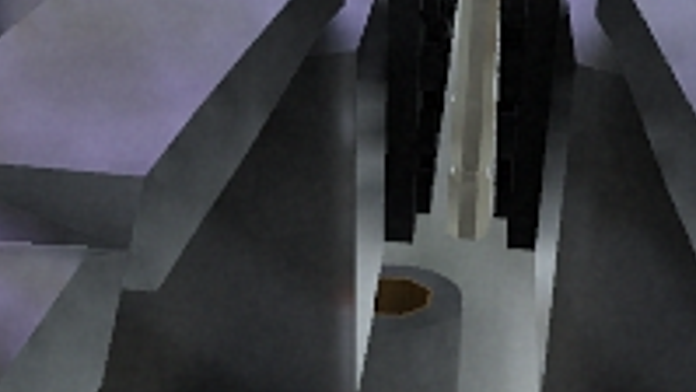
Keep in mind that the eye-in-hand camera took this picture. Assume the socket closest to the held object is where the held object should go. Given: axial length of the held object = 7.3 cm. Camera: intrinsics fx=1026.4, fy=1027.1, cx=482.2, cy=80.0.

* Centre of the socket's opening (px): [390, 295]
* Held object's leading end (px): [467, 230]
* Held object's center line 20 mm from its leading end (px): [474, 99]
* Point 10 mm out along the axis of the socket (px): [392, 233]
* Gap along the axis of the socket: 11.9 mm
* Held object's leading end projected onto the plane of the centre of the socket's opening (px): [462, 305]
